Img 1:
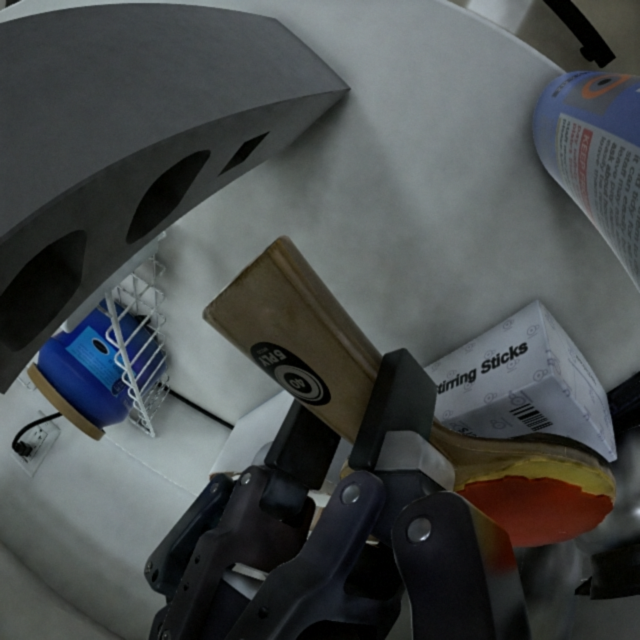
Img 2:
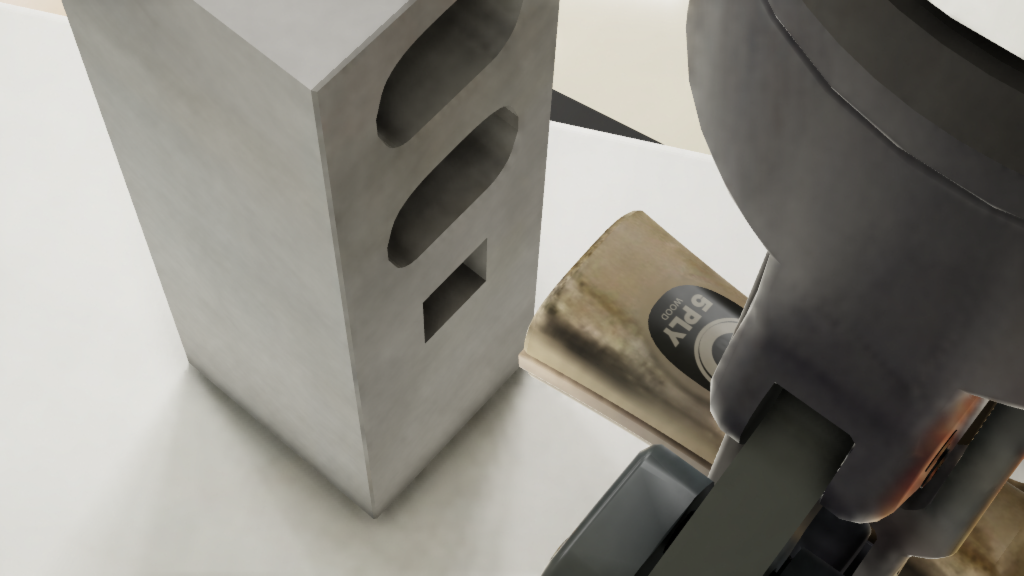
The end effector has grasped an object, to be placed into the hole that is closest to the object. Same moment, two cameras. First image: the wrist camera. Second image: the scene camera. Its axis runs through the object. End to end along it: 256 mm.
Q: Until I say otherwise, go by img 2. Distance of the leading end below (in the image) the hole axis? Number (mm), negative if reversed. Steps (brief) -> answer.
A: Leading end at (578, 287), hole at (454, 187)
Gap along the axis ≈ 28.7 mm
Pushed straight in, it lands at (451, 189)
Its miss has a component of 3.6 px toward the bottom of the picture
Scale that way ≈ 5.76 px/mm
Offset = 3.6 / 5.76 = 0.6 mm
Final answer: +0.6

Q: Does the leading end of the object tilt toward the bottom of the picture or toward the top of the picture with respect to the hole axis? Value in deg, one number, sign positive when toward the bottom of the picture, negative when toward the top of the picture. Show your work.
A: Leading end at (578, 287)
50 mm back along its center line: (821, 463)
If it were straight, that would be at (818, 470)
The difference has a component of 7.0 px toward the top of the picture
At about 6.24 px/mm, that's 7.0 / 6.24 = 1.1 mm
Its tail end leans asin(1.1 / 50) = 1° that way, so its leading end points toward the bottom of the picture
Final answer: +1

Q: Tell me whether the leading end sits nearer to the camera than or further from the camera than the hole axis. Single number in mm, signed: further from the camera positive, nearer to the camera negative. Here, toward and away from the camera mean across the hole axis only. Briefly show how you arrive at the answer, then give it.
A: Img 2: leading end at (578, 287), hole at (454, 187)
Img 1: leading end at (237, 273), hole at (165, 198)
Let g be the gap along the axis, d the offset away from img 2's camera, and s the offset downward in img 2
s ≈ 0.6 mm
In img 2 it looks 26.9 mm out along the axis: 0.94 g + 0.33 d = 26.9
In img 1 it looks 0.7 mm across the axis (down is positive): -0.95 d + 0.3 s = 0.7
Solving: g = 28.8 mm, d = -0.5 mm
Final answer: -0.5

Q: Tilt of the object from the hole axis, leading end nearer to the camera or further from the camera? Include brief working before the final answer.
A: If it were straight, the object would be seen about 76° from end-on
It's seen about 73° from end-on
Its tail end leans 76 - 73 = 3° nearer to the camera, so its leading end points further from the camera
Final answer: Further
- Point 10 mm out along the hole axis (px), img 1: (190, 223)
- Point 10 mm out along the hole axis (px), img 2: (497, 220)
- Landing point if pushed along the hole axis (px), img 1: (164, 200)
